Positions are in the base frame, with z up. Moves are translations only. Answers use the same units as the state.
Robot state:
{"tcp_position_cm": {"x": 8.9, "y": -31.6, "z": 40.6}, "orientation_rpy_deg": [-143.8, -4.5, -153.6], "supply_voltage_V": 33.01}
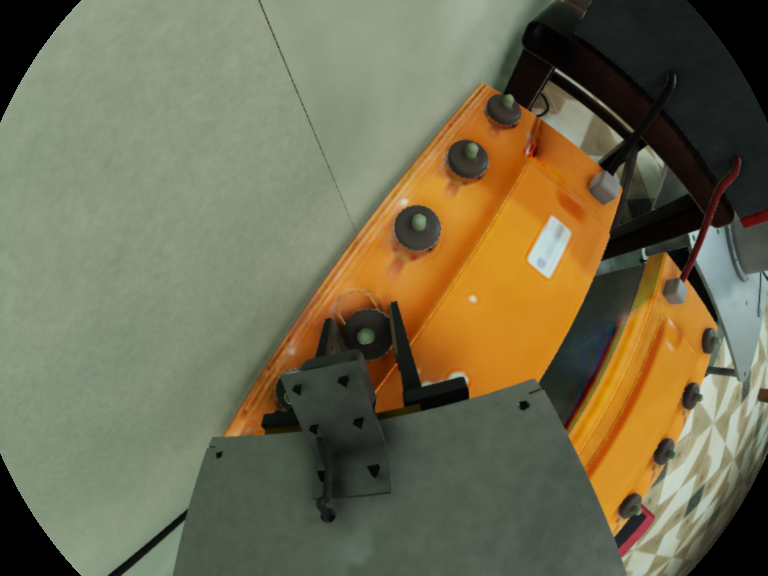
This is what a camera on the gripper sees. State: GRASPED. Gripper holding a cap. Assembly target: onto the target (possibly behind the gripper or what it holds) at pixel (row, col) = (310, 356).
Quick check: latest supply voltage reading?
33.01 V
